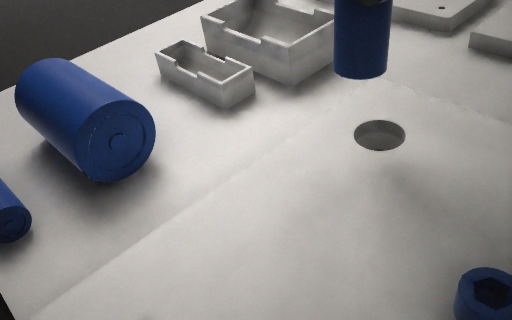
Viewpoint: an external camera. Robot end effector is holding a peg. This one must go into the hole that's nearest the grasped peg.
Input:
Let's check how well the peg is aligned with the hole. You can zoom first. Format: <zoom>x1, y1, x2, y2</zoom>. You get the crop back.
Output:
<zoom>250, 0, 480, 230</zoom>
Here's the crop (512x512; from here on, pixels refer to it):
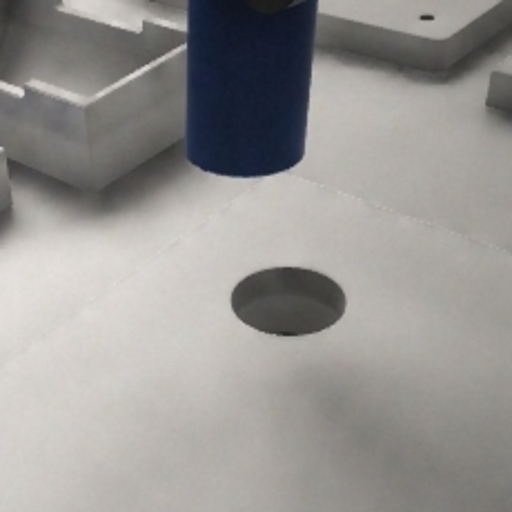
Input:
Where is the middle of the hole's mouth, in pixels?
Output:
(287, 299)
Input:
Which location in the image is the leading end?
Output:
(243, 155)
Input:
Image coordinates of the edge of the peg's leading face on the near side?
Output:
(242, 179)
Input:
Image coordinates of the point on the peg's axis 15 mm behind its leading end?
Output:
(249, 47)
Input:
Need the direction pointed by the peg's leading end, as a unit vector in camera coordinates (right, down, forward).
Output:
[0.08, 0.83, 0.56]
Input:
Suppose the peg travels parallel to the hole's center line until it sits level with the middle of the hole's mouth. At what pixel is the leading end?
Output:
(241, 303)
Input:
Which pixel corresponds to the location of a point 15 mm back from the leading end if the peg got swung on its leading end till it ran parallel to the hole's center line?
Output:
(245, 52)
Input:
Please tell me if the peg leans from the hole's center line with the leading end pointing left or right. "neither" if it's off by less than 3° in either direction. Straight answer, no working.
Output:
neither
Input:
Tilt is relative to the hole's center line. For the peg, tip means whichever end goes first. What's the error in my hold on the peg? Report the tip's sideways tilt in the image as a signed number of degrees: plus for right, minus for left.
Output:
-1.6°
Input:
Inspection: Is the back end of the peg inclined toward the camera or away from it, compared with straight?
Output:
The back end is inclined 6.8° away from the camera.
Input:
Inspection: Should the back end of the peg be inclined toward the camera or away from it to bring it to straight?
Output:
The back end should be inclined 6.8° toward the camera.
